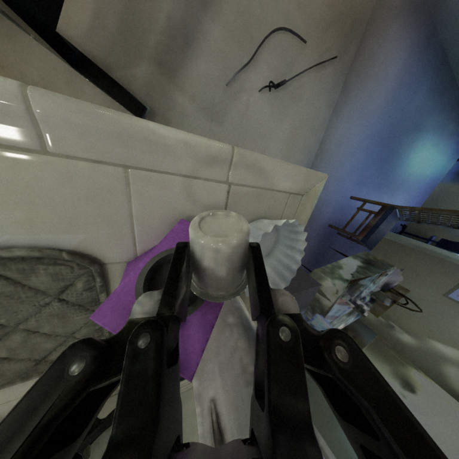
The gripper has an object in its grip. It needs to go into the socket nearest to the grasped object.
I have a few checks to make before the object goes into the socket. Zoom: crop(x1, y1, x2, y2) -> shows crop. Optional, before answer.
crop(120, 170, 330, 380)
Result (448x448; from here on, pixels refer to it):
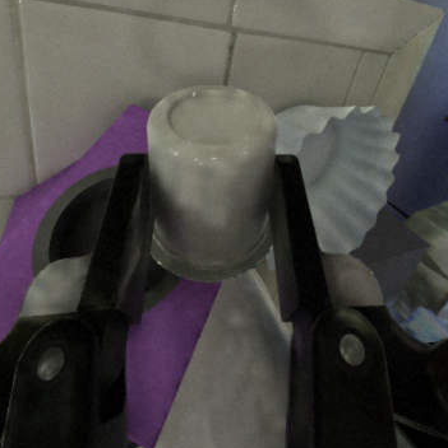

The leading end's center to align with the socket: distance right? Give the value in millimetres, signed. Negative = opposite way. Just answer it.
-34

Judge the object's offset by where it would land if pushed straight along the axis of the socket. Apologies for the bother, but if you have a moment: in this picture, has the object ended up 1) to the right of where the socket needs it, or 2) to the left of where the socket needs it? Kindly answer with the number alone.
1

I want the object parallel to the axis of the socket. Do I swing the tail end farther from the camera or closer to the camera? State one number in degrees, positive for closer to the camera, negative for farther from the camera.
16

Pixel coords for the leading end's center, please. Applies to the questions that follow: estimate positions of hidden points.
[211, 212]

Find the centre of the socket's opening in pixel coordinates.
[119, 232]

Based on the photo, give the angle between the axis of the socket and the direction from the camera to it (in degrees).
20°

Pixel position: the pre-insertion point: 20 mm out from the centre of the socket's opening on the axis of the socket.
[110, 215]

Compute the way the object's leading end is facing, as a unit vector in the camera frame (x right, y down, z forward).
[-0.07, 0.78, 0.62]

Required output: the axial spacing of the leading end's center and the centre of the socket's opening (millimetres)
19 mm

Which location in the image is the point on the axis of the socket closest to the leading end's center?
[110, 216]

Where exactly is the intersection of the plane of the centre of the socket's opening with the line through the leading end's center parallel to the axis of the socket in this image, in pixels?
[207, 228]
